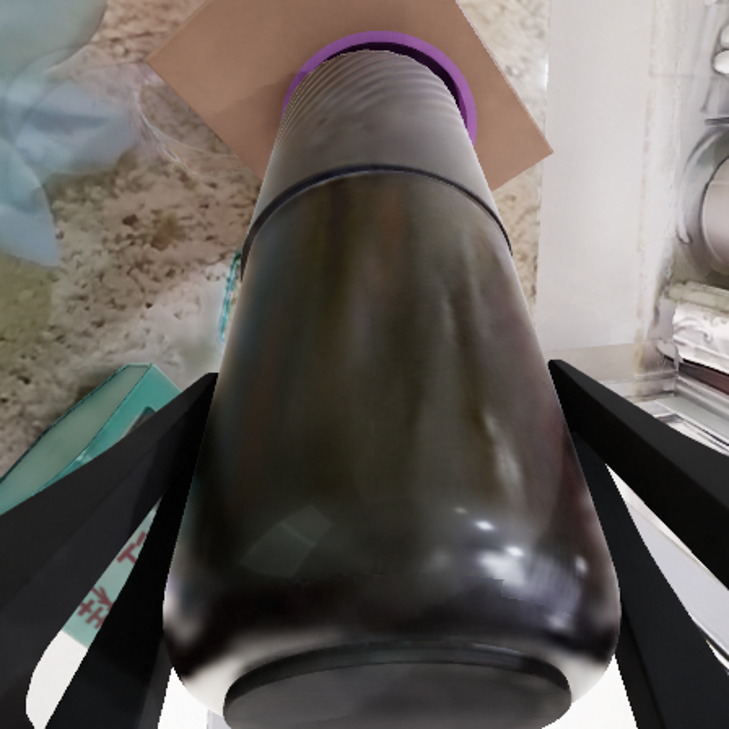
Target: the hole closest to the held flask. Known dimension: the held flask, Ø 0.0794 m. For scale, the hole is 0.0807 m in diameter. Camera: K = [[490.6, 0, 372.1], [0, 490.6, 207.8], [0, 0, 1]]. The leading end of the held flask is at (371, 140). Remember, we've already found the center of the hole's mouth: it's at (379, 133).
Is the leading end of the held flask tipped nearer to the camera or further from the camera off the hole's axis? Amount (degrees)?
Nearer, 4°

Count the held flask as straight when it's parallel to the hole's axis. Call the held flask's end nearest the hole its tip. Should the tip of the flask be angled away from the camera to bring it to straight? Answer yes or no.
yes

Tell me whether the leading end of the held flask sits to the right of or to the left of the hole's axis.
Left

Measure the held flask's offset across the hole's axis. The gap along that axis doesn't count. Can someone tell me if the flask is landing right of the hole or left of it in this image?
It's landing left of it.

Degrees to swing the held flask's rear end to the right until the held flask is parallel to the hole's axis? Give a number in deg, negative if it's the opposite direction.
0

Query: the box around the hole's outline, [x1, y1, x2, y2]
[291, 41, 467, 210]

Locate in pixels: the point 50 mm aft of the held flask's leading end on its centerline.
(373, 201)

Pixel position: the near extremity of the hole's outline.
(373, 41)

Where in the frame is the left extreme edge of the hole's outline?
(291, 139)

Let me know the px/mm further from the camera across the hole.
2.1

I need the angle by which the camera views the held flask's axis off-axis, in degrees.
25°

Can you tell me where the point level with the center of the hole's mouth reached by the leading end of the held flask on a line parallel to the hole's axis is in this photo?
(371, 133)
